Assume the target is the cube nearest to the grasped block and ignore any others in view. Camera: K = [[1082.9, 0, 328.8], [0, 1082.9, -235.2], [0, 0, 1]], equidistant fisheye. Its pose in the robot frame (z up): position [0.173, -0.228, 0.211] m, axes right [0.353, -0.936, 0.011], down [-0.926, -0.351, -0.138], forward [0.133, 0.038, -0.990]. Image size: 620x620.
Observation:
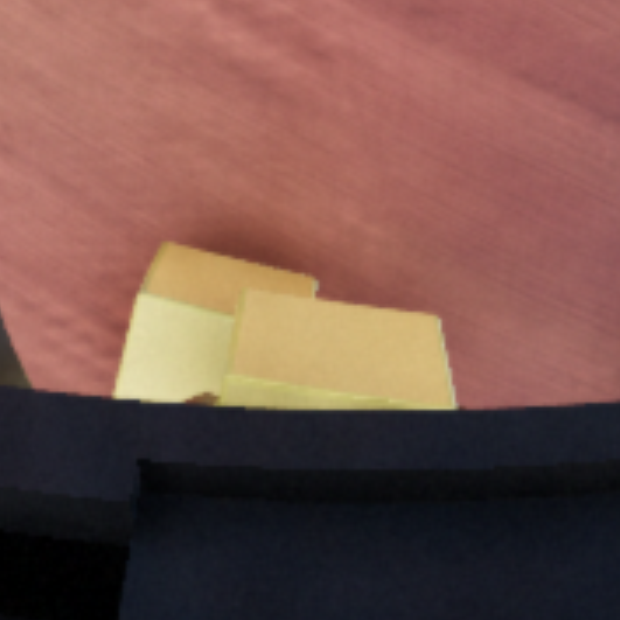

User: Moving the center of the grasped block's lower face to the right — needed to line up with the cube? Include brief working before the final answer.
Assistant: Leading end at (323, 380), cube at (206, 393)
Gap along the axis ≈ 5.3 mm
Pushed straight on, it lands at (323, 366)
Its miss has a component of 113.4 px to the right
Scale that way ≈ 6.33 px/mm
Offset = 113.4 / 6.33 = 17.9 mm
So: no
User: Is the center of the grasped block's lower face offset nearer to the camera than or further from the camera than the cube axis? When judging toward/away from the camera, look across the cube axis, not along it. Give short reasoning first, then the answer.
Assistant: Leading end at (323, 380), cube at (206, 393)
Gap along the axis ≈ 5.3 mm
Pushed straight on, it lands at (323, 366)
Its miss has a component of 39.7 px nearer to the camera
Scale that way ≈ 5.44 px/mm
Offset = 39.7 / 5.44 = 7.3 mm
So: nearer
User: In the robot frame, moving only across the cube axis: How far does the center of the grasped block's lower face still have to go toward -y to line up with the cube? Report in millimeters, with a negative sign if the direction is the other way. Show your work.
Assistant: Move to the right ≈ -17.9 mm, along [0.25, -0.97, 0.00]
Move further from the camera ≈ 7.3 mm, along [-0.97, -0.25, 0.00]
y: -17.9 × -0.97 + 7.3 × -0.25 = 15.5 mm
So: -15.5
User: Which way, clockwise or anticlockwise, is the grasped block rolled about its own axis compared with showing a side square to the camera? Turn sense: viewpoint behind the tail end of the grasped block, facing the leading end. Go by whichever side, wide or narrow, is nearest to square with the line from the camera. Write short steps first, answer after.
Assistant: Across its leading end, its midline runs from (224, 364) to (421, 392)
Square to the camera, that would run from (223, 377) to (423, 379)
So it's rolled about 9° clockwise
So: clockwise
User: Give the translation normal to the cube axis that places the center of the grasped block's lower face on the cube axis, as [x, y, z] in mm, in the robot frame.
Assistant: [-11.5, 15.6, 0.0]
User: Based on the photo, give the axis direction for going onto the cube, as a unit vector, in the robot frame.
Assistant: [0.00, 0.00, -1.00]
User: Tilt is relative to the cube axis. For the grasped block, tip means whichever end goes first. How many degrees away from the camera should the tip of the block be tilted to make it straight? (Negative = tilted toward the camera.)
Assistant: 5°
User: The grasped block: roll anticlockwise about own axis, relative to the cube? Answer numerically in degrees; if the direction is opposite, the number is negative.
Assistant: 4
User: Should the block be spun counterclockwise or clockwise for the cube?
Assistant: Clockwise
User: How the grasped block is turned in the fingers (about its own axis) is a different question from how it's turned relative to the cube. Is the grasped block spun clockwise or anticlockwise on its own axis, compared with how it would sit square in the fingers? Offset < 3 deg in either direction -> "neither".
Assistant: clockwise
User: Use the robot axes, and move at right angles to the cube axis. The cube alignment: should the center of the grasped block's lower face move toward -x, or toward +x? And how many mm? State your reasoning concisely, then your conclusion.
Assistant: Move to the right ≈ -17.9 mm, along [0.25, -0.97, 0.00]
Move further from the camera ≈ 7.3 mm, along [-0.97, -0.25, 0.00]
x: -17.9 × 0.25 + 7.3 × -0.97 = -11.6 mm
So: -x, 11.6 mm
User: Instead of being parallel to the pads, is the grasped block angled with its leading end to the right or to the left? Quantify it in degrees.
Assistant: 0 deg
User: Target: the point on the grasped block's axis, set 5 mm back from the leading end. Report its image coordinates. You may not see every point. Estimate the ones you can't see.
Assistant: (323, 395)
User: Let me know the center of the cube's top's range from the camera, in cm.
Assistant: 18.3 cm
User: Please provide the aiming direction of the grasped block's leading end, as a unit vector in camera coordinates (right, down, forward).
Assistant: [0.00, 0.06, 1.00]
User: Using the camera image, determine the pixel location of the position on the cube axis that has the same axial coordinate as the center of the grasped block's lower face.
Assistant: (203, 407)
